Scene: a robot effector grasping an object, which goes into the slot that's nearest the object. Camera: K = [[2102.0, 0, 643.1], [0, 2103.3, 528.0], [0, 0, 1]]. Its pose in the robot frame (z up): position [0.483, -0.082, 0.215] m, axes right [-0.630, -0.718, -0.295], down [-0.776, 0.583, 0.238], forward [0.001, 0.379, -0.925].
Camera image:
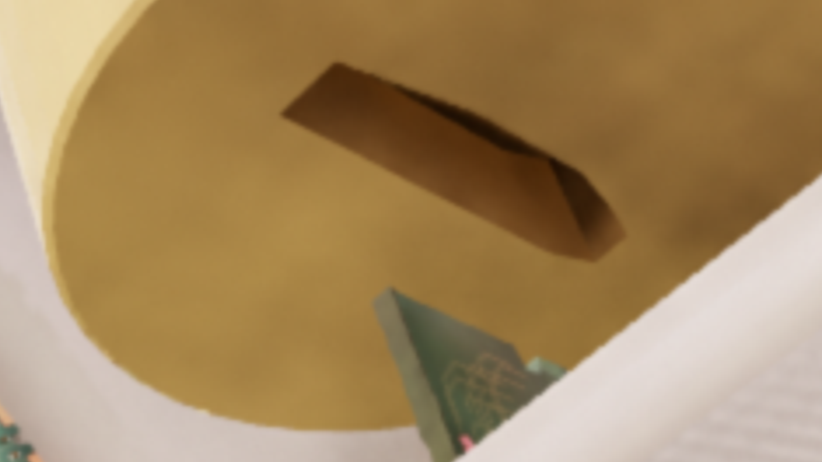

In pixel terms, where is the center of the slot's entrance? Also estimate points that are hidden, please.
(481, 168)
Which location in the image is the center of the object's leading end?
(519, 357)
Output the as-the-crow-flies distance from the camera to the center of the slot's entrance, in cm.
16.3 cm
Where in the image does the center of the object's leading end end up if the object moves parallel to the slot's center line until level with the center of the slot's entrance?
(445, 183)
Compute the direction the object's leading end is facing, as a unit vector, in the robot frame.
[0.85, -0.04, -0.52]
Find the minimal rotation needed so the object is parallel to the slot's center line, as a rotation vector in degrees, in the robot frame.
[0, 1, 0]
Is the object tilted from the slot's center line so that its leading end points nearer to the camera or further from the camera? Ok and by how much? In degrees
Nearer, 1°
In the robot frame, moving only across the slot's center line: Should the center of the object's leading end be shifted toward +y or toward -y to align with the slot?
-y
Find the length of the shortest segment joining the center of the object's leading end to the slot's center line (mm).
3 mm
